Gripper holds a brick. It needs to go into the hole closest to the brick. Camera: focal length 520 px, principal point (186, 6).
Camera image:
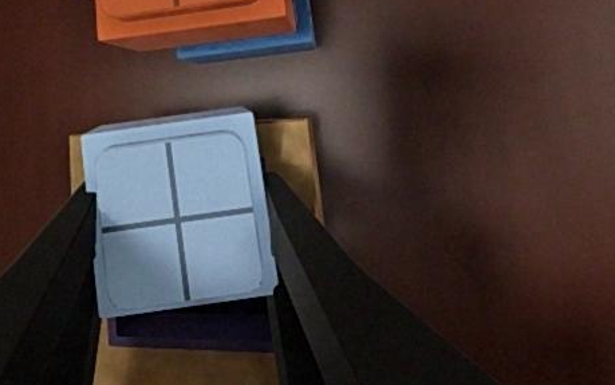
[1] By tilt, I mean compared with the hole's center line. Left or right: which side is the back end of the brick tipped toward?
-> Right
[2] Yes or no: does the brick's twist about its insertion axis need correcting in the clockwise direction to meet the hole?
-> Yes
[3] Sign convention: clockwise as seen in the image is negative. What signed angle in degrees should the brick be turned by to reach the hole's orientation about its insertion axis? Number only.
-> -3
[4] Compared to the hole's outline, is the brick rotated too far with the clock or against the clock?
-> against
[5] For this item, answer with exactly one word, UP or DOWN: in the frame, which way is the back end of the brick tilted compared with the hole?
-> DOWN
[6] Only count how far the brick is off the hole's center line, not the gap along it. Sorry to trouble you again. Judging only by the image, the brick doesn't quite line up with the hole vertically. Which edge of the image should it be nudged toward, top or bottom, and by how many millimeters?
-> Bottom, 14 mm
